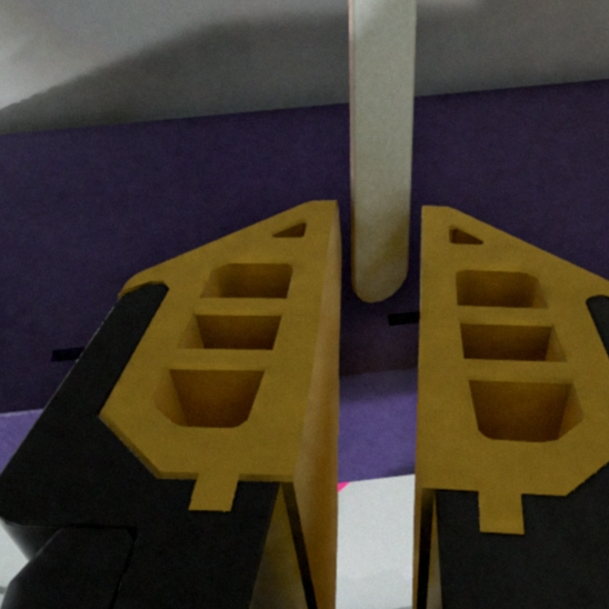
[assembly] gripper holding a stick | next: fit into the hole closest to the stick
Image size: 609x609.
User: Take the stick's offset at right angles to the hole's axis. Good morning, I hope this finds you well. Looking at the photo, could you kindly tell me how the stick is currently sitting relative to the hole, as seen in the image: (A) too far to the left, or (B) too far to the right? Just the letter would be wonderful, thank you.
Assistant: A
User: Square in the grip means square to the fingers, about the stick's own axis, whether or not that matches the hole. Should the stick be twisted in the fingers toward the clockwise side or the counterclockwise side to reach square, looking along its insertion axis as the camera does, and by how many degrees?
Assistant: the clockwise side, 32 degrees
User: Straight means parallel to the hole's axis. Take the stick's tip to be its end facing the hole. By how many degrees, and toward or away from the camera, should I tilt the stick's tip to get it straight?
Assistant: 8 degrees, away from the camera.
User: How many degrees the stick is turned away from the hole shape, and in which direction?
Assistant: 22° counterclockwise
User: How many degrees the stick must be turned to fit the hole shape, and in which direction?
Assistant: 22° clockwise
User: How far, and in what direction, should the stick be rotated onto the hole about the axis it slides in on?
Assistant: 22 degrees clockwise
